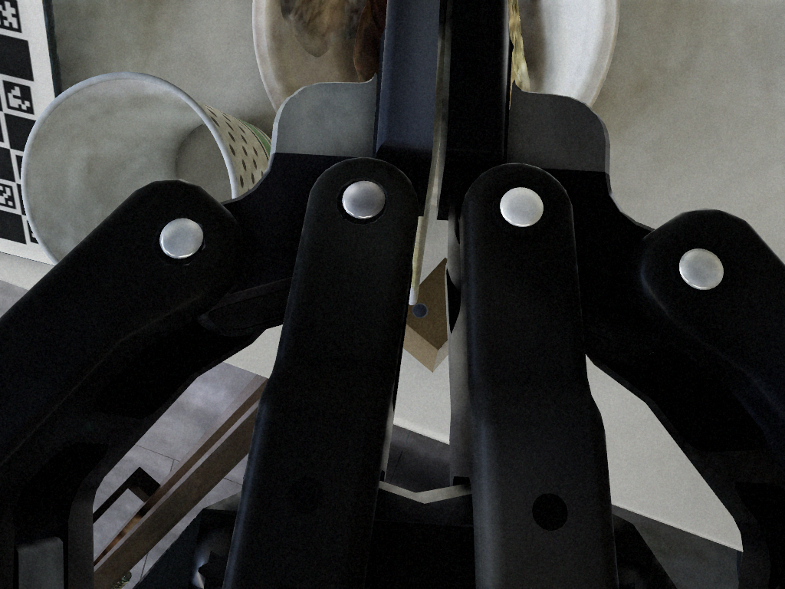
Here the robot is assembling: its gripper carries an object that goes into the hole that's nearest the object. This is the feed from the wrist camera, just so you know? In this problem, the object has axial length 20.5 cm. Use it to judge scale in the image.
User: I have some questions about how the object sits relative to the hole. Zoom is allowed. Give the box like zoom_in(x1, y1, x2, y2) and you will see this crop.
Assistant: zoom_in(360, 240, 460, 340)
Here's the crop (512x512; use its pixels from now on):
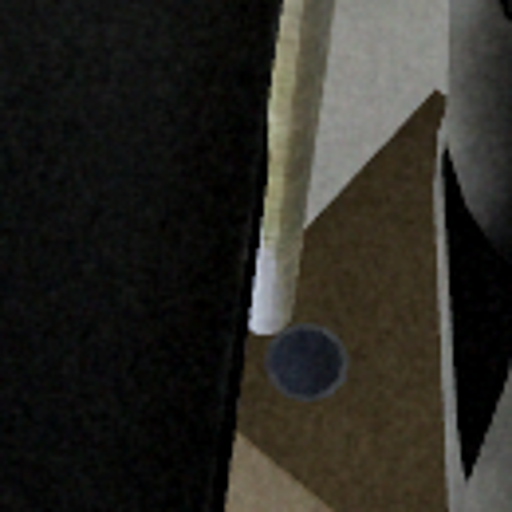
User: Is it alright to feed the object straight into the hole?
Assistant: Not yet. Tilt the object's tail end 6.3° away from the camera, pivoting on its leading end. Move the object 3.9 mm right and 3.5 mm away from the camera. Then guide it straight in.
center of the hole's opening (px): [306, 362]
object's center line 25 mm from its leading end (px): [275, 224]
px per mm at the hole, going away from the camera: 10.5
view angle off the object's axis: 15.1°
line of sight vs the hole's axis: 20.6°
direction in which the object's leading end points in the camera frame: [0.00, 0.27, 0.96]
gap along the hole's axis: 20.7 mm
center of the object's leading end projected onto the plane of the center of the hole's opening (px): [258, 394]
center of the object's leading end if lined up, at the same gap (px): [317, 275]
